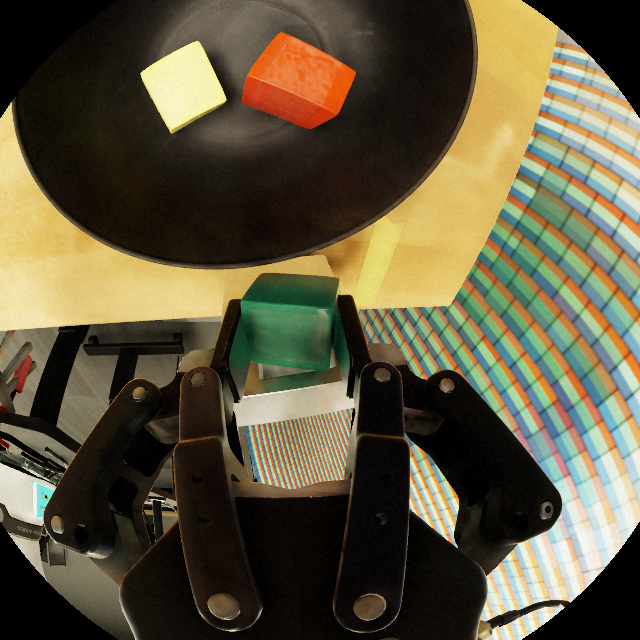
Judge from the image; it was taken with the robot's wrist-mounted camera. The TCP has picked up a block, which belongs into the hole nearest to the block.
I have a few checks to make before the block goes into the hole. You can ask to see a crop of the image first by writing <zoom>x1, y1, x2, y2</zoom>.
<zoom>240, 240, 430, 430</zoom>
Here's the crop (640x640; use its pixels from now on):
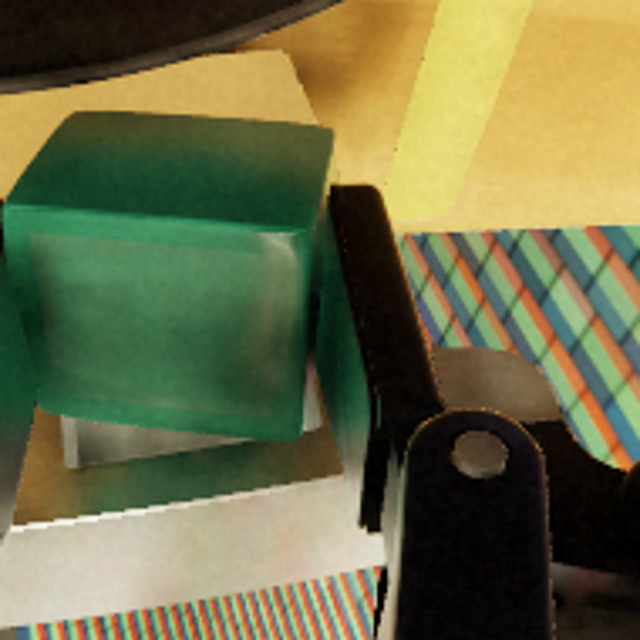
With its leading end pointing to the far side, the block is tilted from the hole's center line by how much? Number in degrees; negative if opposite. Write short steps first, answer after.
If it were straight, the block would be seen about 37° from end-on
It's seen about 46° from end-on
Its back end leans 46 - 37 = 9° to the far side, so its leading end points to the near side
So: -9
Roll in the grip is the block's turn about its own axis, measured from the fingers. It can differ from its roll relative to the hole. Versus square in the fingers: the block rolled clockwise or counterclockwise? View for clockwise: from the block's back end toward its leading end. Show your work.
Across its leading end, its midline runs from (62, 361) to (317, 388)
Square in the fingers, that would run from (58, 376) to (317, 372)
So it's rolled about 10° clockwise
So: clockwise
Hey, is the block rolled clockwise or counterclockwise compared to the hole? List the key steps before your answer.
Across its leading end, its midline runs from (62, 361) to (317, 388)
Matched to the hole, that would run from (57, 390) to (313, 359)
So it's rolled about 19° clockwise
So: clockwise
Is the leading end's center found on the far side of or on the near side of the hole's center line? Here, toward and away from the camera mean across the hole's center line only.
near side
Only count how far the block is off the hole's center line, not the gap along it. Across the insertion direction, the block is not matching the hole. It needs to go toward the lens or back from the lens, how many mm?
Back from the lens, 3.3 mm.
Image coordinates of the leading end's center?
(187, 375)
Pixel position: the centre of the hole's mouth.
(187, 374)
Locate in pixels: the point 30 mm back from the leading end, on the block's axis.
(183, 184)
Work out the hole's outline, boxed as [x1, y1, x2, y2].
[52, 293, 334, 468]
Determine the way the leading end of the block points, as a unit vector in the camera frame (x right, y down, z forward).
[-0.04, 0.80, 0.60]
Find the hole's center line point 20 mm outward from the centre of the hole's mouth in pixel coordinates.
(182, 279)
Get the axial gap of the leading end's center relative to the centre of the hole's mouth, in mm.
4.4 mm
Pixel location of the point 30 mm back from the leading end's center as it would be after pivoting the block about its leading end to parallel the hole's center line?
(180, 212)
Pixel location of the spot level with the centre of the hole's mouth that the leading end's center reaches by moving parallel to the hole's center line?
(188, 393)
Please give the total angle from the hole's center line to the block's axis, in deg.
10 degrees
